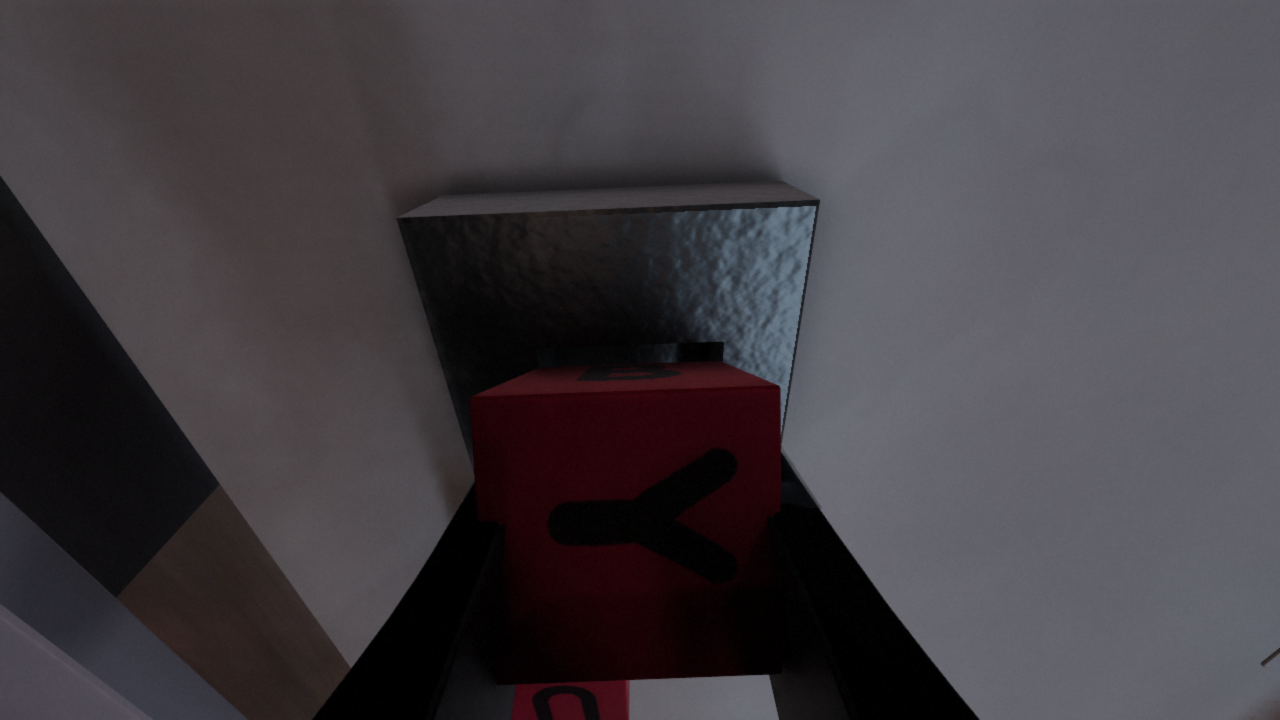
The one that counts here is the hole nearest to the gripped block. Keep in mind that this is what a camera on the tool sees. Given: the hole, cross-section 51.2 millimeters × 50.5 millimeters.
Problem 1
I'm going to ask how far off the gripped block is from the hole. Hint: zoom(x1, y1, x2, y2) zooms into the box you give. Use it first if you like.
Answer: zoom(410, 190, 940, 720)
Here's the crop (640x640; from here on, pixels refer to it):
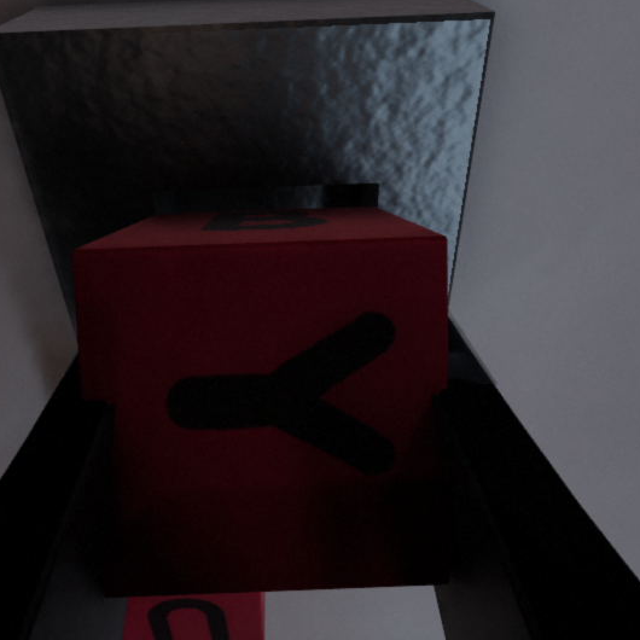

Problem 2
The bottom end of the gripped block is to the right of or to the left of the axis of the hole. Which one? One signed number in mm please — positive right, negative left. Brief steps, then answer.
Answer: Leading end at [269, 316], hole at [270, 277]
Gap along the axis ≈ 11.5 mm
Pushed straight in, it lands at [269, 285]
Its miss has a component of 0.7 px left
Scale that way ≈ 4.02 px/mm
Offset = 0.7 / 4.02 = 0.2 mm
Answer: -0.2

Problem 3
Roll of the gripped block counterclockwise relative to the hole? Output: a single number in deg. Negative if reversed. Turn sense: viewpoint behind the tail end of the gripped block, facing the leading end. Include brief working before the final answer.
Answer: Across its leading end, its midline runs from [161, 320] to [378, 312]
Matched to the hole, that would run from [161, 321] to [378, 311]
So it's rolled about 0°
Answer: 0

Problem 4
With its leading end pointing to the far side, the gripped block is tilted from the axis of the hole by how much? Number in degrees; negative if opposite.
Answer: +26

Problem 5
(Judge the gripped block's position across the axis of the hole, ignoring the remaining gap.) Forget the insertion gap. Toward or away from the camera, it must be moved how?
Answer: Toward the camera

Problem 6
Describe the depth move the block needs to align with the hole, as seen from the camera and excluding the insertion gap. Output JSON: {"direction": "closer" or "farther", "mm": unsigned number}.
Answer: {"direction": "closer", "mm": 2.5}

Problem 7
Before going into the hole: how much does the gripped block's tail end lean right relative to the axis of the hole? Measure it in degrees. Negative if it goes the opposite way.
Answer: 0

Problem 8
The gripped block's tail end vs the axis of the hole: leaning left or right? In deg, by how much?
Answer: 0°

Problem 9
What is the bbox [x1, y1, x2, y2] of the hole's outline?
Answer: [151, 182, 379, 355]

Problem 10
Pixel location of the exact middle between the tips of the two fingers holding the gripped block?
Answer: [266, 282]

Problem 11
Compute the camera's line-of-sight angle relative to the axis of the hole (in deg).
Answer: 38°

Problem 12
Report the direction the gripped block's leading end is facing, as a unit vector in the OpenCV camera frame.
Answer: [-0.01, -0.08, 1.00]

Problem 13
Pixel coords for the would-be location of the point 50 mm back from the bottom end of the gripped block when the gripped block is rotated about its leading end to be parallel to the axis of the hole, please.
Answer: [271, 542]

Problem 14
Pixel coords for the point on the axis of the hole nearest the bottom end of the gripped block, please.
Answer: [270, 308]
